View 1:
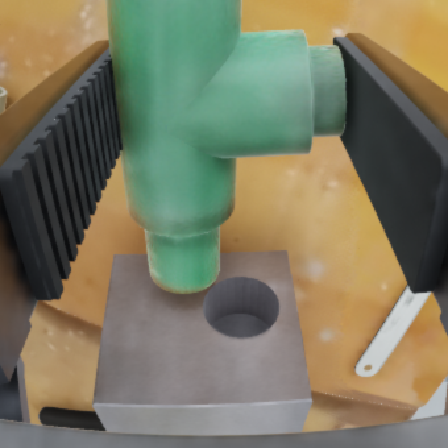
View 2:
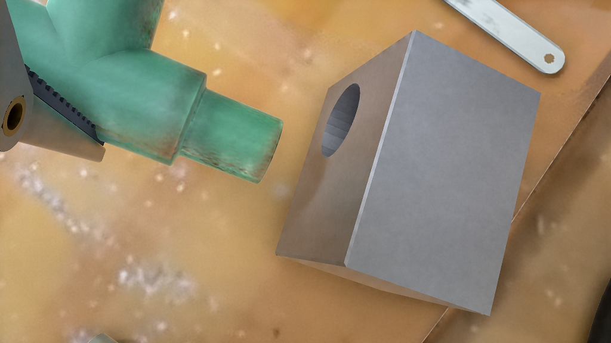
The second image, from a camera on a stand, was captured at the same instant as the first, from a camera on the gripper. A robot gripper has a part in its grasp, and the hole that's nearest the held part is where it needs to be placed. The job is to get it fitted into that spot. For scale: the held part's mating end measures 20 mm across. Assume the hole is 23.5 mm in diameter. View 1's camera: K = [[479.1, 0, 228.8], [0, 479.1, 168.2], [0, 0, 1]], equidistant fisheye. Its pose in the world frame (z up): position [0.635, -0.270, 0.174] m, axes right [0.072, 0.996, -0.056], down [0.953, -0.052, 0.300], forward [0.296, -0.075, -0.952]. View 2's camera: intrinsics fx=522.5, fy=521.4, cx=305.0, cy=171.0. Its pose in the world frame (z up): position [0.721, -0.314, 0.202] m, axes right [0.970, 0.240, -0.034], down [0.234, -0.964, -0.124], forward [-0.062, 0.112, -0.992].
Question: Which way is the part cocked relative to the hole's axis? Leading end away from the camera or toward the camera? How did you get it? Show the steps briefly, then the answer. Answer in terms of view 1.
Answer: If it were straight, the part would be seen about 40° from end-on
It's seen about 44° from end-on
Its tail end leans 44 - 40 = 4° away from the camera, so its leading end points toward the camera
=> toward

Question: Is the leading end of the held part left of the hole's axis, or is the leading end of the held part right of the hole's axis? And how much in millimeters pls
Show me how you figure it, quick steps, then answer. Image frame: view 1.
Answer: Leading end at (184, 269), hole at (241, 306)
Gap along the axis ≈ 16.2 mm
Pushed straight in, it lands at (187, 302)
Its miss has a component of 53.3 px left
Scale that way ≈ 3.26 px/mm
Offset = 53.3 / 3.26 = 16.3 mm
=> 16.3 mm left

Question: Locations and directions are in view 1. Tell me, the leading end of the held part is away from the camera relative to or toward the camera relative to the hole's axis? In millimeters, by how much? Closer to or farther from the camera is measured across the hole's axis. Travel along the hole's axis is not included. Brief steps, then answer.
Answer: View 1: leading end at (184, 269), hole at (241, 306)
View 2: leading end at (270, 152), hole at (339, 120)
Let g be the gap along the axis, d the offset away from view 1's camera, and s the offset to the right in view 1
s ≈ -16.3 mm
In view 1 it looks 9.8 mm out along the axis: 0.58 g + 0.81 d + 0.08 s = 9.8
In view 2 it looks 14.4 mm out along the axis: 0.95 g + 0.28 d + 0.1 s = 14.4
Solving: g = 16.3 mm, d = 2.1 mm
=> 2.1 mm away

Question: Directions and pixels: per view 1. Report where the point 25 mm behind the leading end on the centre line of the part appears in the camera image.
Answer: (179, 199)

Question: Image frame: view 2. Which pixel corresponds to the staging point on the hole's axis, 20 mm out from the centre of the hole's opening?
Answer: (278, 93)

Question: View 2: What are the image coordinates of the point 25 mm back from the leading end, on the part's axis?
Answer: (185, 119)

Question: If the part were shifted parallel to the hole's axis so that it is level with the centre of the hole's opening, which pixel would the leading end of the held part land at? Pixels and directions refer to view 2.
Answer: (321, 172)

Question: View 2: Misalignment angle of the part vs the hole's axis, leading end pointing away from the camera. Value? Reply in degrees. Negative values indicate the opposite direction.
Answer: -4

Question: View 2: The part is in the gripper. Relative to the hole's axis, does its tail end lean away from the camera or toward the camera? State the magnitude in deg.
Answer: 4 deg away

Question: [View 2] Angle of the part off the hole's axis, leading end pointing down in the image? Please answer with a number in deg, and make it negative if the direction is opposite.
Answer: -1
